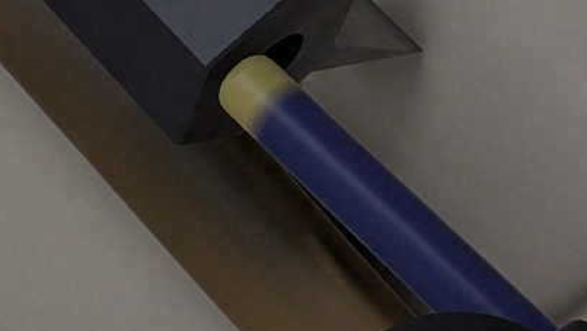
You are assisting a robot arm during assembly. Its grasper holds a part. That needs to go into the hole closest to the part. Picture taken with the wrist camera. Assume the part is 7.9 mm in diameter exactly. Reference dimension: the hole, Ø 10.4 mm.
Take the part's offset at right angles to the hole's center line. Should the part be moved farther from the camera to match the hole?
Yes
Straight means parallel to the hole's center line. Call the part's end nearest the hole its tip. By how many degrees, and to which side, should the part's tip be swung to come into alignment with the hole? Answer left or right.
3 degrees, right
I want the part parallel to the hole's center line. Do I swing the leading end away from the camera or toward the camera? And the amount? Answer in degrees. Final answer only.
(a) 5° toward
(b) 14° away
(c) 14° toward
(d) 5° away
a
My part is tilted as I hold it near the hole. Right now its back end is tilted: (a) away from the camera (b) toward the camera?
b
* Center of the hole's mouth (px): [272, 64]
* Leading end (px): [240, 76]
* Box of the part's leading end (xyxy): [214, 50, 265, 102]
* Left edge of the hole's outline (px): [241, 93]
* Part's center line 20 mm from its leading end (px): [358, 189]
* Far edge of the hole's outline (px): [281, 73]
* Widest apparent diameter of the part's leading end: 68 px
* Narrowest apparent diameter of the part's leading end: 28 px
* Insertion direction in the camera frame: [-0.68, -0.67, 0.28]
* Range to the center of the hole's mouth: 16.9 cm
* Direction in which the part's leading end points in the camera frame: [-0.70, -0.62, 0.37]
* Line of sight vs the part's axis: 65°
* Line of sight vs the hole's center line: 71°
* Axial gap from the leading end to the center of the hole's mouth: 1.7 mm
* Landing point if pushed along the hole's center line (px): [231, 67]
